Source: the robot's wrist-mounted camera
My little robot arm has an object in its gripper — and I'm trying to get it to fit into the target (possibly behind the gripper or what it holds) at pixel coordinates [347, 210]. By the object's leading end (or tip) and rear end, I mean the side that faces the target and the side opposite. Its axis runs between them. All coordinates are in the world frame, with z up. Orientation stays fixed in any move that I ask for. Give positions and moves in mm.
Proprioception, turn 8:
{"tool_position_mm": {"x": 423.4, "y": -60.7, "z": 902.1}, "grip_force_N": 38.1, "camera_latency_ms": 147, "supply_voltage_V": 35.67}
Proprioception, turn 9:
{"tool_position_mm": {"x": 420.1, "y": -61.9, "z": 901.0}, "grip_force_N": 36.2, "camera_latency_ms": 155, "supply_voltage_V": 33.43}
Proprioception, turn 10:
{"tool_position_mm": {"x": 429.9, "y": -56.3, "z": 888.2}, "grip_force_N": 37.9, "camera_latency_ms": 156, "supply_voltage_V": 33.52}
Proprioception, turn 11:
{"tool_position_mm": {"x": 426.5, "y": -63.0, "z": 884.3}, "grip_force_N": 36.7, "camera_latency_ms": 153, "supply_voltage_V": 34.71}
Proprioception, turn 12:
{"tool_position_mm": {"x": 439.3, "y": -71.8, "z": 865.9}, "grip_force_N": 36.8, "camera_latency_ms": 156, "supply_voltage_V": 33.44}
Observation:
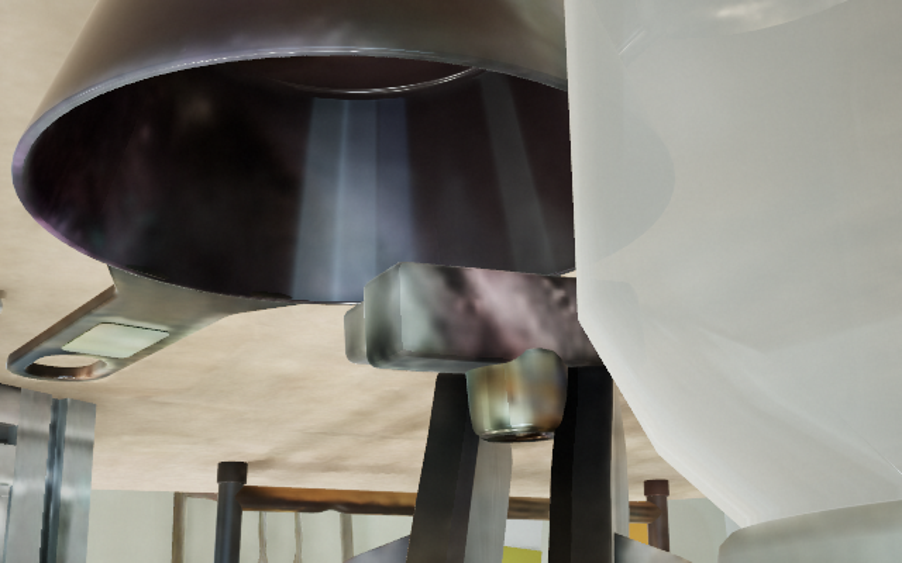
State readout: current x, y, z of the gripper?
{"x": 439.3, "y": -71.8, "z": 865.9}

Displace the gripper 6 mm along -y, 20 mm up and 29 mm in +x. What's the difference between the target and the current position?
{"x": 29.0, "y": -6.0, "z": 20.0}

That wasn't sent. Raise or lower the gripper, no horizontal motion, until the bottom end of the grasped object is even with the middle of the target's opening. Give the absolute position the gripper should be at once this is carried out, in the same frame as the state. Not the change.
{"x": 439.3, "y": -71.8, "z": 852.8}

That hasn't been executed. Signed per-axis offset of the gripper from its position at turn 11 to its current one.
{"x": 12.8, "y": -8.8, "z": -18.4}
